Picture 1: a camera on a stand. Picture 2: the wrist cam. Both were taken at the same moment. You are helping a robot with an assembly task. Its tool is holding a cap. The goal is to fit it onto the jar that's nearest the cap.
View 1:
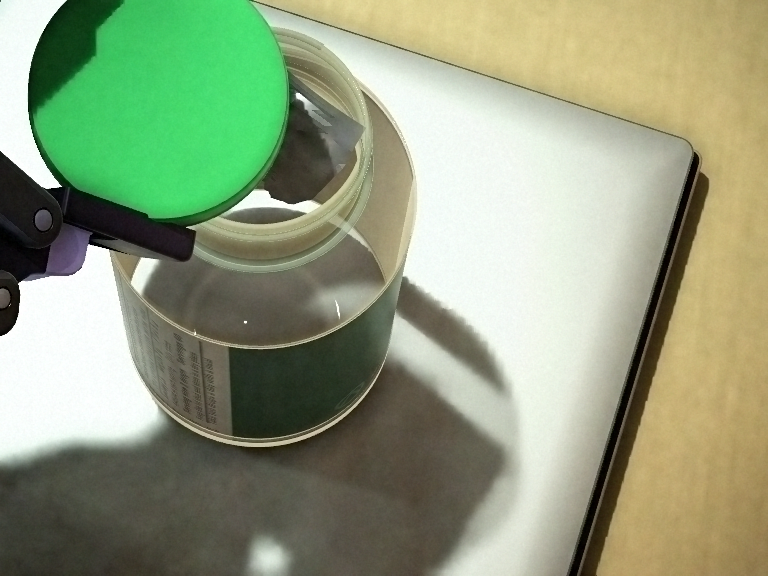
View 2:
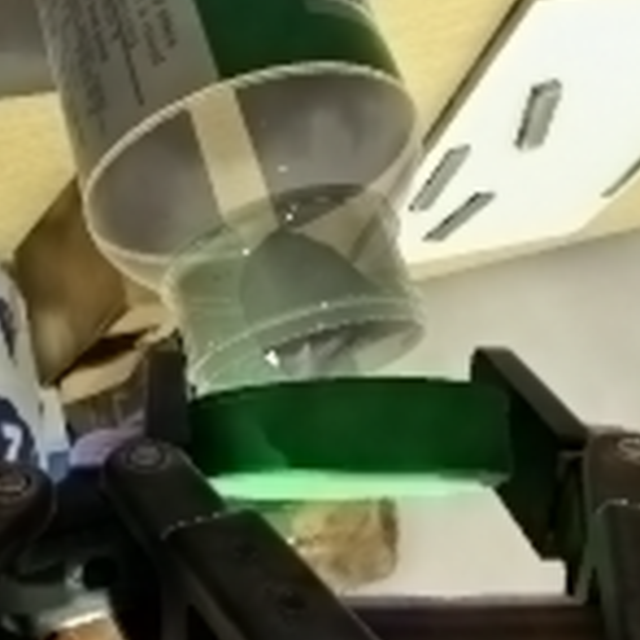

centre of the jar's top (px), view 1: [259, 125]
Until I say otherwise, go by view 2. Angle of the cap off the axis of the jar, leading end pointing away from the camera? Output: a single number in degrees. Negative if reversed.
-2
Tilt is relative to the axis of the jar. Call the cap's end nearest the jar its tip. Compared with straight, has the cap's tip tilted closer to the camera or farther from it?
Closer to the camera.
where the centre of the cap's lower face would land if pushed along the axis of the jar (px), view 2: [311, 336]
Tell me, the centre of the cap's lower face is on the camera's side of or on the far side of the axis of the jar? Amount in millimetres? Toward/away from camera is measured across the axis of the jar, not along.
23 mm to the camera's side
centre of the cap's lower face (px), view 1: [159, 100]
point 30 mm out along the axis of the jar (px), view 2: [358, 505]
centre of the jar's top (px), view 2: [313, 367]
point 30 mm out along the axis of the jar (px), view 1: [259, 75]
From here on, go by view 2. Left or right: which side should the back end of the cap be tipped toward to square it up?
Right
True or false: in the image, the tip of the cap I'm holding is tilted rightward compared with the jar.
True
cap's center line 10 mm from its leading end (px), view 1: [159, 93]
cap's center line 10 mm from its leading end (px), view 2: [340, 465]
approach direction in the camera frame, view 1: [-0.06, 0.30, 0.95]
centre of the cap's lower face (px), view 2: [335, 409]
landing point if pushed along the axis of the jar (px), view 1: [161, 124]
